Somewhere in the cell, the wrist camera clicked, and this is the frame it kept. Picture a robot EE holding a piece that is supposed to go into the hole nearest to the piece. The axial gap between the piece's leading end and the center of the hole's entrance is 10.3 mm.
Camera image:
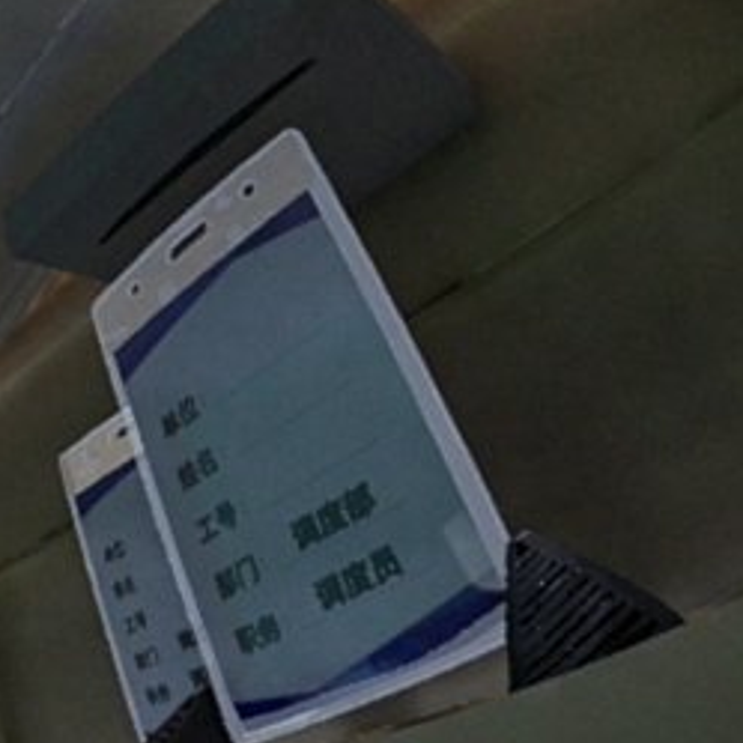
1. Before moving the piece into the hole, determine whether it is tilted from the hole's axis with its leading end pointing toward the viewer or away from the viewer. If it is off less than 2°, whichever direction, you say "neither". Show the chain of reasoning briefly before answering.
If it were straight, the piece would be seen about 56° from end-on
It's seen about 53° from end-on
Its back end leans 56 - 53 = 3° toward the viewer, so its leading end points away from the viewer
So: away
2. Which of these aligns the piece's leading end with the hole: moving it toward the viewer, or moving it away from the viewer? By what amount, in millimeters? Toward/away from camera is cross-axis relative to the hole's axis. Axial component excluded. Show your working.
Leading end at (181, 221), hole at (194, 156)
Gap along the axis ≈ 10.3 mm
Pushed straight in, it lands at (169, 188)
Its miss has a component of 22.2 px away from the viewer
Scale that way ≈ 2.42 px/mm
Offset = 22.2 / 2.42 = 9.2 mm
So: toward, 9.2 mm
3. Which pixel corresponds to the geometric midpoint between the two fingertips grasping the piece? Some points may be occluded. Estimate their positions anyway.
(363, 595)
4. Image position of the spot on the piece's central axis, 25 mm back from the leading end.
(214, 303)
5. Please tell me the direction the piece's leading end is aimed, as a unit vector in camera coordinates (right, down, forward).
[-0.33, -0.81, 0.48]
